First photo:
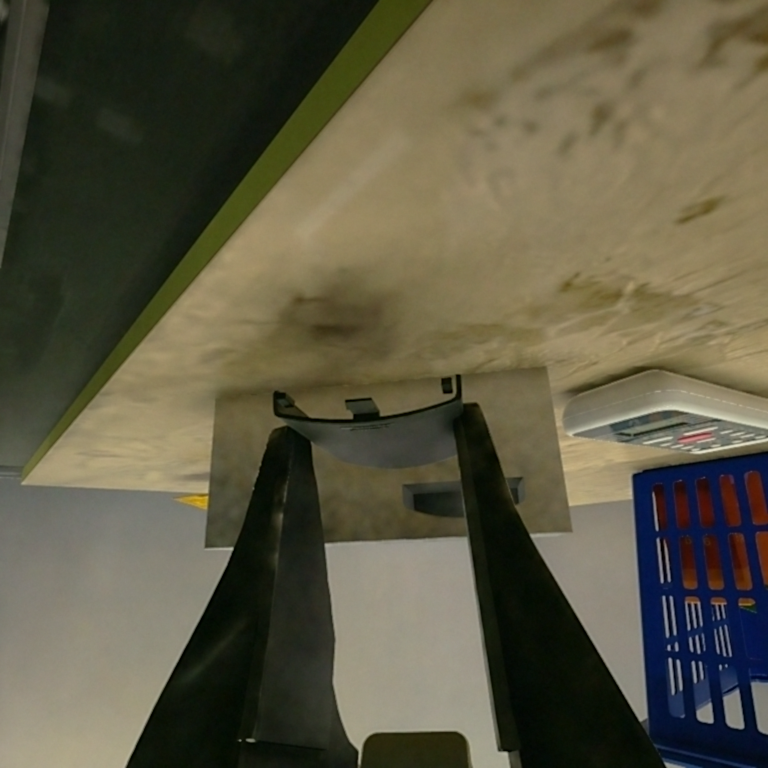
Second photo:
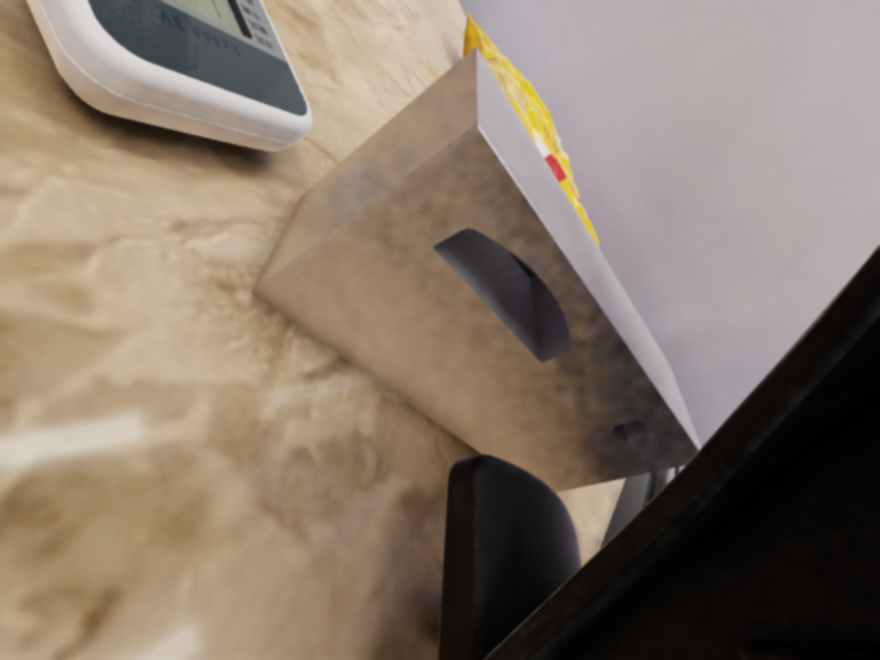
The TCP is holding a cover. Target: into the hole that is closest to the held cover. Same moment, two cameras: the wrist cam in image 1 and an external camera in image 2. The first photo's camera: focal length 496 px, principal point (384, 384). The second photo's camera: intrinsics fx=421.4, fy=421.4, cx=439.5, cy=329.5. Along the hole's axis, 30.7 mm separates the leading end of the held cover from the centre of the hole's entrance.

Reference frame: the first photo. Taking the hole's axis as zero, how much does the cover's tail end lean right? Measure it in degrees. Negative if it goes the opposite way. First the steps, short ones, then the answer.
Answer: Leading end at (402, 455)
50 mm back along its center line: (370, 411)
If it were straight, that would be at (366, 412)
The difference has a component of 4.5 px right
At about 4.68 px/mm, that's 4.5 / 4.68 = 1.0 mm
Its tail end leans asin(1.0 / 50) = 1° that way, so its leading end points left
So: 1

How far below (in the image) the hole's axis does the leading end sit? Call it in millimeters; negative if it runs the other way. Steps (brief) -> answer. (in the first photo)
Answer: Leading end at (402, 455), hole at (463, 498)
Gap along the axis ≈ 30.7 mm
Pushed straight in, it lands at (414, 471)
Its miss has a component of 28.6 px up in the image
Scale that way ≈ 2.86 px/mm
Offset = 28.6 / 2.86 = 10.0 mm
So: -10.0

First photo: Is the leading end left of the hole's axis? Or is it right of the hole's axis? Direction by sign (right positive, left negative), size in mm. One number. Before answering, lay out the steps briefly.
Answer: Leading end at (402, 455), hole at (463, 498)
Gap along the axis ≈ 30.7 mm
Pushed straight in, it lands at (414, 471)
Its miss has a component of 47.3 px left
Scale that way ≈ 2.83 px/mm
Offset = 47.3 / 2.83 = 16.7 mm
So: -16.7
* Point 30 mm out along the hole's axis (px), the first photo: (459, 488)
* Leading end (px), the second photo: (526, 482)
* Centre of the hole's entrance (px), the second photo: (520, 300)
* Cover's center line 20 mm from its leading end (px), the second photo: (535, 603)
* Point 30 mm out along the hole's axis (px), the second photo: (533, 429)
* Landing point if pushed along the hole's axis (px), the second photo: (515, 358)

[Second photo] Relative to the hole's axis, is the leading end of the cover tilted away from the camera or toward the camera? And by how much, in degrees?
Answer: Away, 1°

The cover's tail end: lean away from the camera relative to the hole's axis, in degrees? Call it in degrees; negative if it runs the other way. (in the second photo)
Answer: -1
